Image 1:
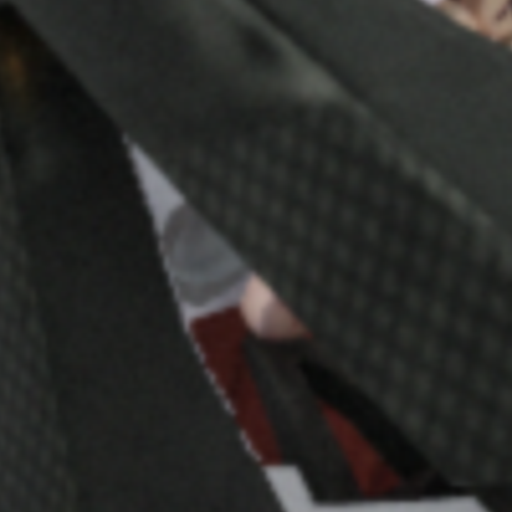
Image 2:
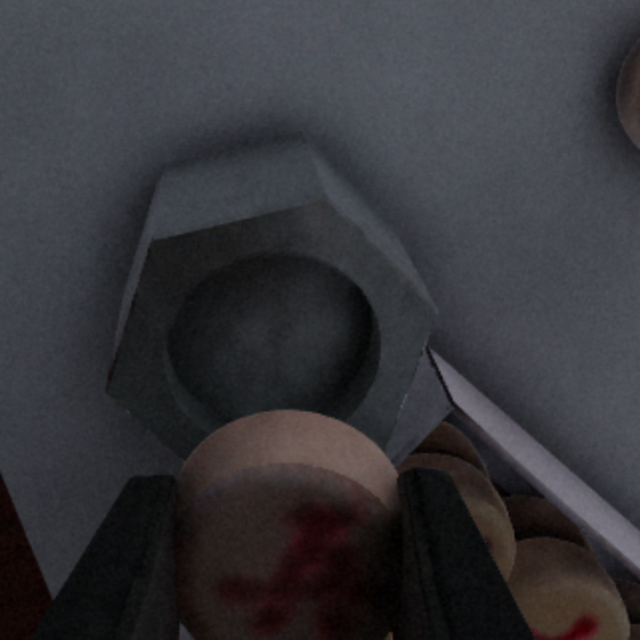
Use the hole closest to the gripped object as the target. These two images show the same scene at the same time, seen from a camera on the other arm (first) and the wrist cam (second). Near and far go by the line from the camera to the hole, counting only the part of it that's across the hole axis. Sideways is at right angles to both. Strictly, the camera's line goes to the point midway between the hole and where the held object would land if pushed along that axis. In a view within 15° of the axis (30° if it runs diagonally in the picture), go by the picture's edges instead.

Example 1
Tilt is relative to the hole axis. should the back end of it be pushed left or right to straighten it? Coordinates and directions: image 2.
right
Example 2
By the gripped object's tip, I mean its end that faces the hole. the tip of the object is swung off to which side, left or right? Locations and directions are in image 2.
right
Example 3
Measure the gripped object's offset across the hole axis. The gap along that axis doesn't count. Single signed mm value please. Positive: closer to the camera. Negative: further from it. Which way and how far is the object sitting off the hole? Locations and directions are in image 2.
-6.1
